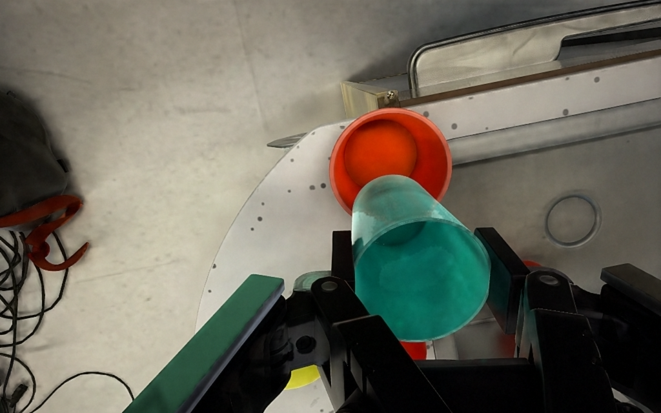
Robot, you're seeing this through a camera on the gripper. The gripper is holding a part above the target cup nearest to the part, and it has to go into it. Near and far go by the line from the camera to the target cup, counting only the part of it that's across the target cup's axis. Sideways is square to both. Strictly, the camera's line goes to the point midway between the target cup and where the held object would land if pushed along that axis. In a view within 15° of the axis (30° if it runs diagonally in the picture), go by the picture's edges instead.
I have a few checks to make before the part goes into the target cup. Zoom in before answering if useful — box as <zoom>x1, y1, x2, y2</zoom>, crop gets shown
<zoom>260, 80, 550, 370</zoom>
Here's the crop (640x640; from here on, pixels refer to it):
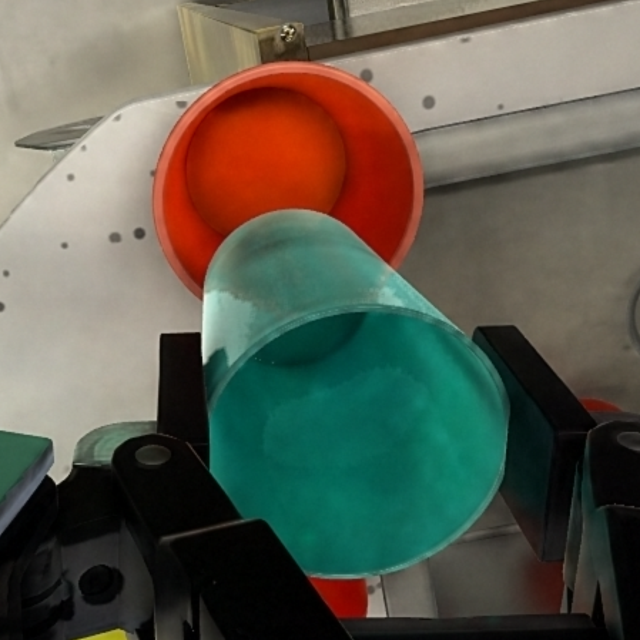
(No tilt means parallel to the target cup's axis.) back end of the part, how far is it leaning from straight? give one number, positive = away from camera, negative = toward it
+4°
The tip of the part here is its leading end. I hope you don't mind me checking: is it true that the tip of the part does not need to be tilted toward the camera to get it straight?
Yes
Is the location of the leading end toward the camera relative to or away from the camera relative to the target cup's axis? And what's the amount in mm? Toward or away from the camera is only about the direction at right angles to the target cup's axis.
Away, 15.9 mm
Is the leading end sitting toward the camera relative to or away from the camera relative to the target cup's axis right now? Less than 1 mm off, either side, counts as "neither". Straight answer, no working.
Away
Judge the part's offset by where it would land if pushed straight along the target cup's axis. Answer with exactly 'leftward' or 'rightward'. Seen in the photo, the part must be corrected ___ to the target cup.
rightward
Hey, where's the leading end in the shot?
(288, 289)
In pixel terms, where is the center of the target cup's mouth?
(288, 200)
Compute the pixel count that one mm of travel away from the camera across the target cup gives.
4.5
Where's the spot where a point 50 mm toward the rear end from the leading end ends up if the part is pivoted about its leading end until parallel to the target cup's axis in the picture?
(333, 378)
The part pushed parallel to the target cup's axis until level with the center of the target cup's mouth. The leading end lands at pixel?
(285, 283)
